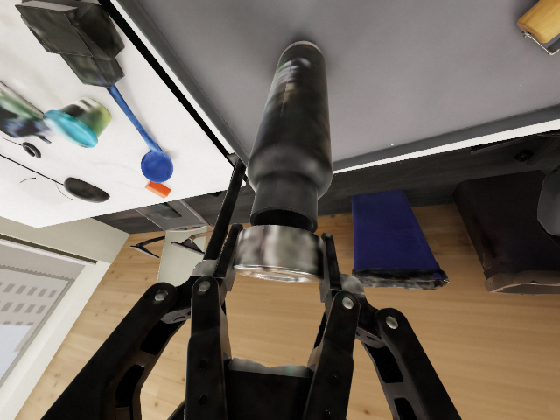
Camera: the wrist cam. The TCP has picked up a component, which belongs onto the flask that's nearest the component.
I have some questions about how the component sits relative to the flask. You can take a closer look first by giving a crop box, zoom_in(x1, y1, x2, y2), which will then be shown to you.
zoom_in(210, 150, 360, 300)
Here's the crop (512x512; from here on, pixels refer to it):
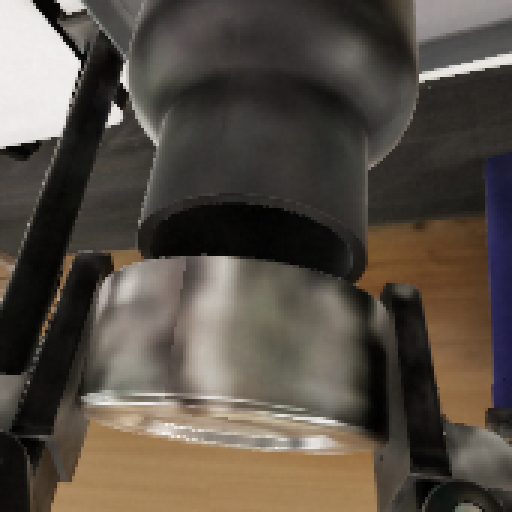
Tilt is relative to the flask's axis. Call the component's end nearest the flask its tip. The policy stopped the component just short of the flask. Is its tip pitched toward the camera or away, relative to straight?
Its tip is pitched toward the camera.
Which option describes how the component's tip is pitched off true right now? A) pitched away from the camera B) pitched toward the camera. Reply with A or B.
B
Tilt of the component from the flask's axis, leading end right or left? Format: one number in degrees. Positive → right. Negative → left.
-1
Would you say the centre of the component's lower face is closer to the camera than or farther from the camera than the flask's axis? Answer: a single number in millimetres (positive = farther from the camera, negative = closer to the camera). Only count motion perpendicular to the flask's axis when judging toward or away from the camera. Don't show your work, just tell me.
-0.3
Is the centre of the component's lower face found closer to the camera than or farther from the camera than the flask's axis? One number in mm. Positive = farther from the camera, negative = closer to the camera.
-0.3
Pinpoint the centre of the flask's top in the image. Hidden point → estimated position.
[249, 259]
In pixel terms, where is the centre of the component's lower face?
[243, 309]
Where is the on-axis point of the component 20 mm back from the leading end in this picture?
[232, 414]
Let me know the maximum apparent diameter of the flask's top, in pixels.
234 px
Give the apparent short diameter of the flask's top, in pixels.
109 px
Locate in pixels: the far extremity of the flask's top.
[244, 305]
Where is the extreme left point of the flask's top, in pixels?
[134, 245]
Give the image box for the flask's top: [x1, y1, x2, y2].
[135, 194, 368, 306]
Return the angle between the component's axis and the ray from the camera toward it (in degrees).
73°
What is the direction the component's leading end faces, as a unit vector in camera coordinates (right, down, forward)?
[0.10, -0.89, 0.45]
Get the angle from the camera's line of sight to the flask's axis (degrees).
62°
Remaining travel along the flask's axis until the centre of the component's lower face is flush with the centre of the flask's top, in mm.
11.4 mm
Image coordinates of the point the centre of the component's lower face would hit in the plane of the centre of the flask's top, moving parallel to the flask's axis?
[249, 258]
